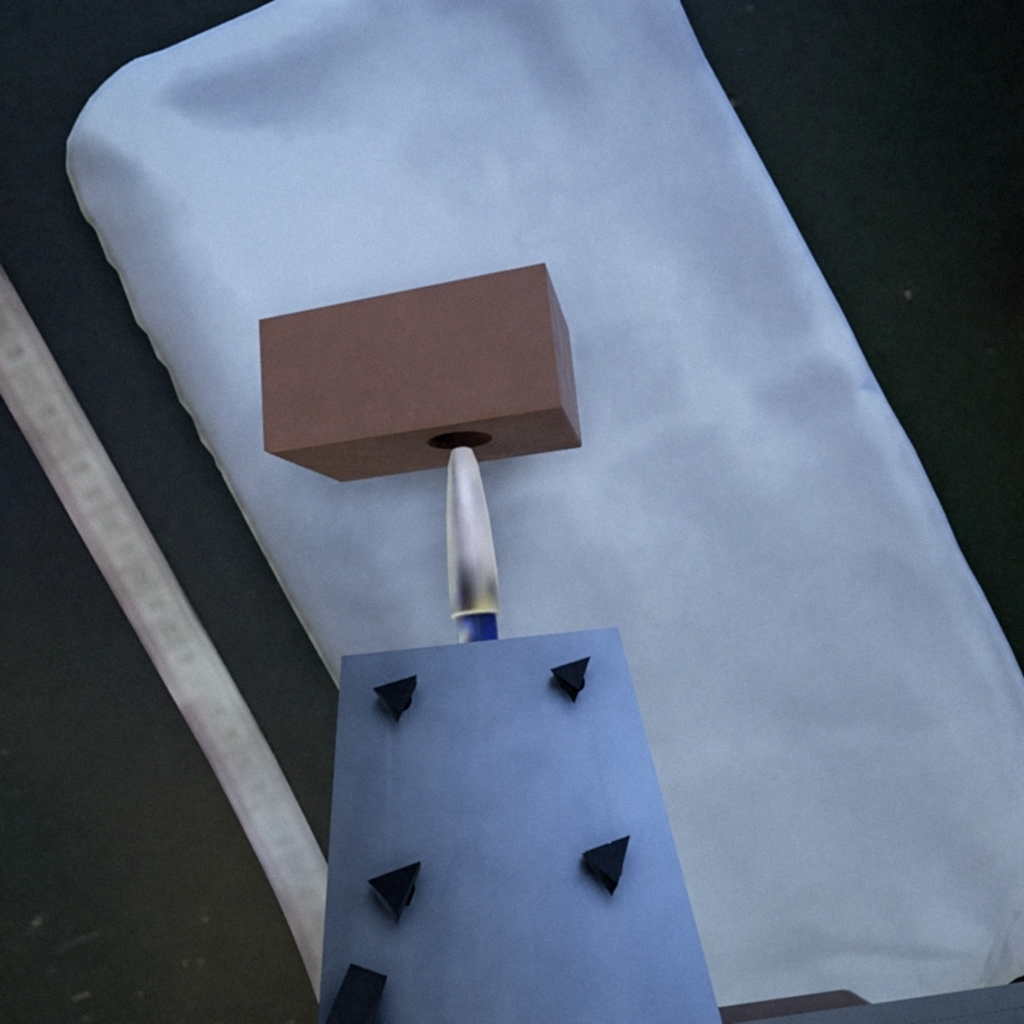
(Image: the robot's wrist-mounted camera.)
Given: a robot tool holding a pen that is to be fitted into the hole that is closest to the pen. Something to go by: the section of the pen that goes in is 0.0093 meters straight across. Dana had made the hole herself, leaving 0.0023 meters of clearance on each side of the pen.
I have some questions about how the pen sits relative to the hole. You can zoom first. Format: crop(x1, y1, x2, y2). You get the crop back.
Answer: crop(360, 420, 560, 620)
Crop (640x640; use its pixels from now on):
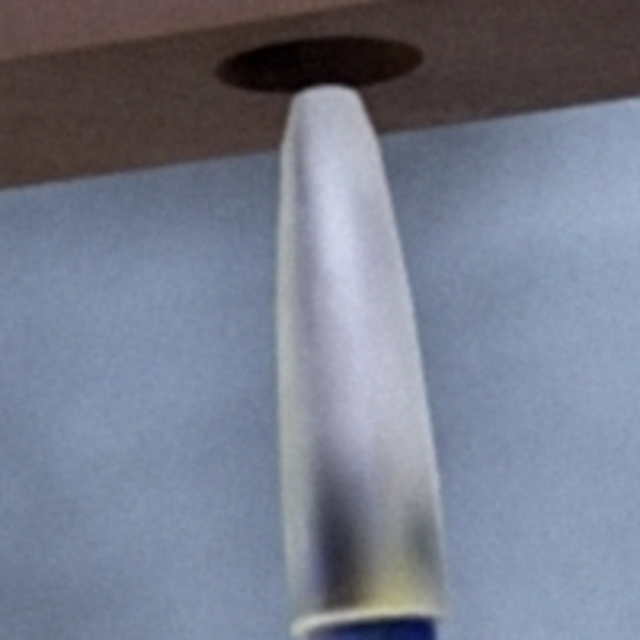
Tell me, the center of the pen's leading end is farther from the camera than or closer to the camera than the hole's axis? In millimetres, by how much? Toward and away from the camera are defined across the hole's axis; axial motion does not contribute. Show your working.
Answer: Leading end at [324, 93], hole at [319, 66]
Gap along the axis ≈ 1.4 mm
Pushed straight in, it lands at [323, 72]
Its miss has a component of 6.0 px farther from the camera
Scale that way ≈ 3.95 px/mm
Offset = 6.0 / 3.95 = 1.5 mm
Answer: Farther, 1.5 mm
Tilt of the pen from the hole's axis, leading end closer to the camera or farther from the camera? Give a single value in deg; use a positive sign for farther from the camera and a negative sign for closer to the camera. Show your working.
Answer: If it were straight, the pen would be seen about 75° from end-on
It's seen about 68° from end-on
Its tail end leans 75 - 68 = 7° closer to the camera, so its leading end points farther from the camera
Answer: 7
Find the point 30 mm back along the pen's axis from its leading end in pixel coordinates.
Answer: [363, 532]
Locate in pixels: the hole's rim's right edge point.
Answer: [425, 58]
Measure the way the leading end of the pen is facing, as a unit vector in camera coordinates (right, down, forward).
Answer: [-0.10, -0.95, 0.29]
